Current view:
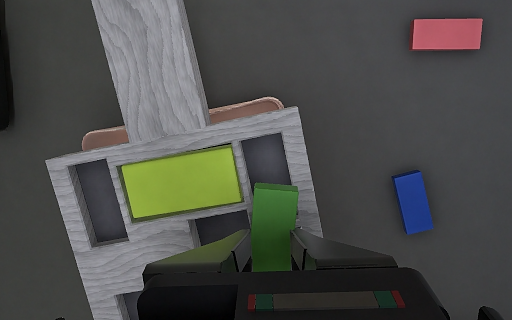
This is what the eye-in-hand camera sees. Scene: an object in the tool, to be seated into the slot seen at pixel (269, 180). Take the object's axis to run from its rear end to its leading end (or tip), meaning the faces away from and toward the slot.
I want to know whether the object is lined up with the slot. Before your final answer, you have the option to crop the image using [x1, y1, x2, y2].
[140, 80, 380, 320]
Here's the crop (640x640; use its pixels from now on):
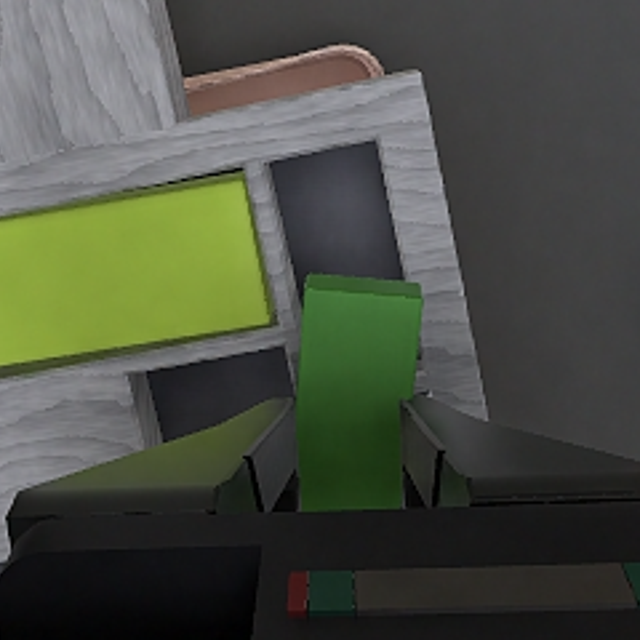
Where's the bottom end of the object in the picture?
[353, 394]
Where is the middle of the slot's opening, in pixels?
[344, 268]
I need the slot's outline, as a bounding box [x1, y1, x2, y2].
[261, 137, 424, 393]
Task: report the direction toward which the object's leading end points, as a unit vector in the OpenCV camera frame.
[0.06, -0.29, 0.96]
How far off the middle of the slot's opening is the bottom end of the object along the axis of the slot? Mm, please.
Unclear from nearly end-on: probably 3 to 23 mm. A side view would help.
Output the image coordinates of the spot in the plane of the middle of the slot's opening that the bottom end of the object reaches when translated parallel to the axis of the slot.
[355, 357]
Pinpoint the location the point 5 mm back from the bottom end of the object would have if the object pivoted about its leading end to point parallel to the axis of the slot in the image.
[353, 404]
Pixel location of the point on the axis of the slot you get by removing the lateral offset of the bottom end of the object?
[341, 296]
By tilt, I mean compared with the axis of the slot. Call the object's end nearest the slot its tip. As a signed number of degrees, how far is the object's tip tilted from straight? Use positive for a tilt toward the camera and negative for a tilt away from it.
+6.4°
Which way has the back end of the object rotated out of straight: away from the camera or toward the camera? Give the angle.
Away from the camera, 6.4°
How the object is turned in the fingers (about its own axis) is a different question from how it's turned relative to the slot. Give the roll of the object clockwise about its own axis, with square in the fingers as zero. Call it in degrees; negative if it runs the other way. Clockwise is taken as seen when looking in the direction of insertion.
7.0
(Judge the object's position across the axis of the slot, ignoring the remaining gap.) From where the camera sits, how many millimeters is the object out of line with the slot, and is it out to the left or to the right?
3.3 mm, to the right
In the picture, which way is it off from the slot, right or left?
right
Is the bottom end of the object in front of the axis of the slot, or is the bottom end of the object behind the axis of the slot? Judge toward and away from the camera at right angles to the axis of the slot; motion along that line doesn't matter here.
Behind
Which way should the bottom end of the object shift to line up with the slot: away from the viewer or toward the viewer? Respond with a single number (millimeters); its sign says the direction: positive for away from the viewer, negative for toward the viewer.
-17.1
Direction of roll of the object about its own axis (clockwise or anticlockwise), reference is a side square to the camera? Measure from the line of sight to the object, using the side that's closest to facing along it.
Clockwise
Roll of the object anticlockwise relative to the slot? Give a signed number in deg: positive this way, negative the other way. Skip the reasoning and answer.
-16.2
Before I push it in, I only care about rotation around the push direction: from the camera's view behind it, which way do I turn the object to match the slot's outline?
Counterclockwise
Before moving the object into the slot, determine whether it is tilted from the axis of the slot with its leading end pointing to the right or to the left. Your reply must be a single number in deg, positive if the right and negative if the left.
-0.6
